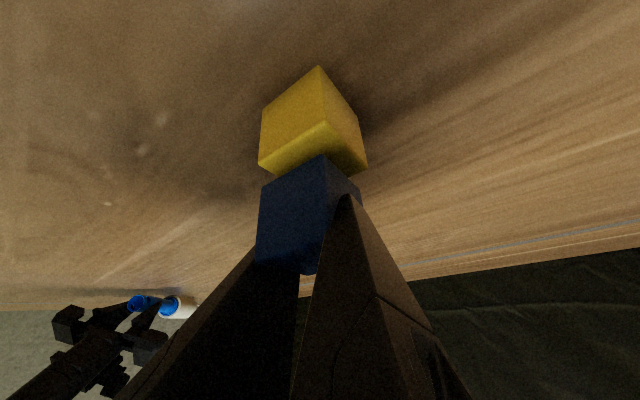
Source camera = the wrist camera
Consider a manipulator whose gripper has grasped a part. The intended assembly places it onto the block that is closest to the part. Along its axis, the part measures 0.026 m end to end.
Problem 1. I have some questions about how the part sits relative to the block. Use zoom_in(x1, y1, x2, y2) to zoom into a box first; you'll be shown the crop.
zoom_in(190, 90, 430, 330)
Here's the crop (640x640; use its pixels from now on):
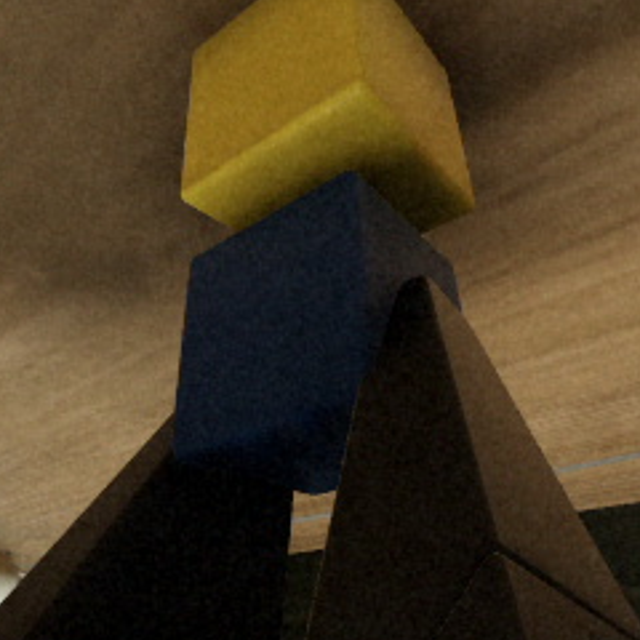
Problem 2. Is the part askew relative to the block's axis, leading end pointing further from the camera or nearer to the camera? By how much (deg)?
3° further
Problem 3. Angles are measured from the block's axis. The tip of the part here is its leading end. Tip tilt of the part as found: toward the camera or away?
As found, the tip is tilted 3° away from the camera.
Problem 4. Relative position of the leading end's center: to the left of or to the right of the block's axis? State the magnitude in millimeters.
2 mm left
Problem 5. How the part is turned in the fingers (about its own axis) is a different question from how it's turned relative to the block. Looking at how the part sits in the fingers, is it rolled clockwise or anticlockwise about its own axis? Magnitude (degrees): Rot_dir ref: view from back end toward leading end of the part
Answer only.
0°
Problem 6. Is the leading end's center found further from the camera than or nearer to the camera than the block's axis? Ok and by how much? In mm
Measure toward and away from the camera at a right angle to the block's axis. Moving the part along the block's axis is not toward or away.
5 mm further
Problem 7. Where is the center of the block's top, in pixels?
(334, 207)
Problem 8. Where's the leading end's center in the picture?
(325, 260)
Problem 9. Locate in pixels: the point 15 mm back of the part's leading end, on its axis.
(330, 365)
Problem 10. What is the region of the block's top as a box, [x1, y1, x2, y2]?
[174, 82, 480, 283]
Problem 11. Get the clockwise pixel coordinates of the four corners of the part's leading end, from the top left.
(186, 257), (350, 163), (454, 263), (308, 326)
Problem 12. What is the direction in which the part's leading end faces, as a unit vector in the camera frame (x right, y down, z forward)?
[-0.06, -0.84, 0.53]
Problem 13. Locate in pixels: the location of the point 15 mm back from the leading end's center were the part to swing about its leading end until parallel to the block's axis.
(331, 368)
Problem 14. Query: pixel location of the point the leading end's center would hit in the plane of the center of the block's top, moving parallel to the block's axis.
(323, 232)
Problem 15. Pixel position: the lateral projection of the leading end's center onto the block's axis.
(336, 236)
